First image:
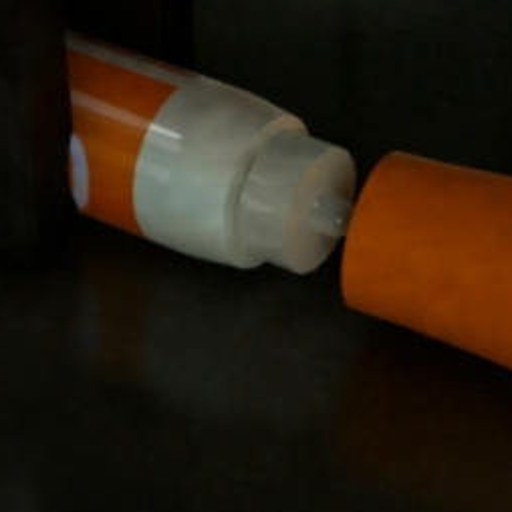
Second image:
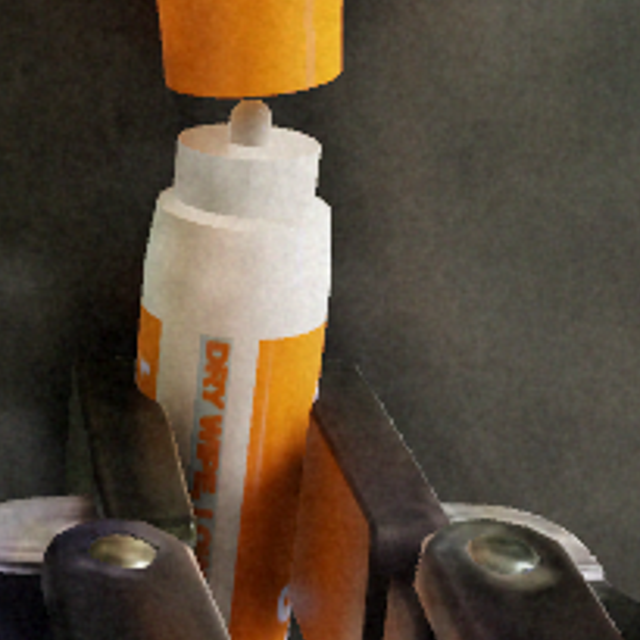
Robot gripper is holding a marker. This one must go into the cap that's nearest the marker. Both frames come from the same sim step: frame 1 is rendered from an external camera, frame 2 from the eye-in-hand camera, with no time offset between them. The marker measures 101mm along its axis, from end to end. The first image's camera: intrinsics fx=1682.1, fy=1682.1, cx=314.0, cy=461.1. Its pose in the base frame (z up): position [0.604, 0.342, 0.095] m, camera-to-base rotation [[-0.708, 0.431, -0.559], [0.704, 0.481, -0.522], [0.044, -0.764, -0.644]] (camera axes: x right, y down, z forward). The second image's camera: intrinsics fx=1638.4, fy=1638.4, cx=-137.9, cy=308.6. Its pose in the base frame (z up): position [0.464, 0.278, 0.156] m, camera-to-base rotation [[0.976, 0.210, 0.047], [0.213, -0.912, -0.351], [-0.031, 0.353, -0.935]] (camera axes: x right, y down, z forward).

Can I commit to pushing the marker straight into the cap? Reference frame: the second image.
No. Tilt the marker's tail end 8° to the right, pivoting on its leading end. Then push it straight in.
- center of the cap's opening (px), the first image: (375, 230)
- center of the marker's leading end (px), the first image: (354, 224)
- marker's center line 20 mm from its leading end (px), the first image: (186, 161)
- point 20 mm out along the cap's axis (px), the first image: (191, 177)
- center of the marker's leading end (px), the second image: (252, 99)
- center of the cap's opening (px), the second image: (252, 75)
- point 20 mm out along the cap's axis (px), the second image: (260, 282)
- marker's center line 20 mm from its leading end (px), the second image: (232, 305)
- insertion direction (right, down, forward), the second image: [-0.12, -0.93, -0.35]
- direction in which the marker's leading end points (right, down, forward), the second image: [0.01, -0.93, -0.37]
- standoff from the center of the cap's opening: 2.2 mm
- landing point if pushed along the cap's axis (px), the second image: (252, 75)
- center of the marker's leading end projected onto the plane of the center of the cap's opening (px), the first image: (375, 230)
